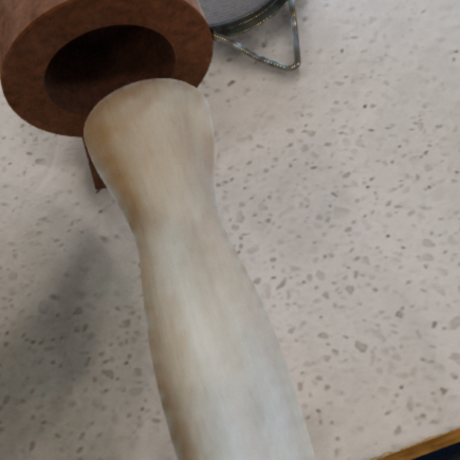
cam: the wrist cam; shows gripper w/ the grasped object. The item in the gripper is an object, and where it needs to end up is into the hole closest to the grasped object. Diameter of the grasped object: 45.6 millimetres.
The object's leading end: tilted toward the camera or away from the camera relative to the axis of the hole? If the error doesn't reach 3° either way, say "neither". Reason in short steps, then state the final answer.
If it were straight, the object would be seen about 55° from end-on
It's seen about 51° from end-on
Its tail end leans 55 - 51 = 4° toward the camera, so its leading end points away from the camera
Answer: Away
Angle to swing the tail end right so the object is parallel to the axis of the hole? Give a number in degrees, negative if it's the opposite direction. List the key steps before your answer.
Leading end at (144, 118)
50 mm back along its center line: (180, 238)
If it were straight, that would be at (182, 242)
The difference has a component of 1.3 px left
At about 3.13 px/mm, that's 1.3 / 3.13 = 0.4 mm
Its tail end leans asin(0.4 / 50) = 0° that way
Answer: 0
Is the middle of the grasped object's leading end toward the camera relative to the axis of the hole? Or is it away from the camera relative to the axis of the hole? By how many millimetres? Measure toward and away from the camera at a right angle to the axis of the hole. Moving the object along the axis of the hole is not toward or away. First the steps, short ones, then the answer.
Leading end at (144, 118), hole at (111, 74)
Gap along the axis ≈ 14.5 mm
Pushed straight in, it lands at (135, 87)
Its miss has a component of 19.2 px away from the camera
Scale that way ≈ 1.77 px/mm
Offset = 19.2 / 1.77 = 10.8 mm
Answer: Away, 10.8 mm
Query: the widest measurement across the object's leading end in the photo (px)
122 px
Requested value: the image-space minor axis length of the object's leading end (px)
76 px
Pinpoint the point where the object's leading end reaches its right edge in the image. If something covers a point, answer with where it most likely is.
(203, 101)
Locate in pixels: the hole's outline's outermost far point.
(123, 112)
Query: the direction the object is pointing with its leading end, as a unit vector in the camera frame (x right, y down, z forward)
[-0.24, -0.83, 0.50]
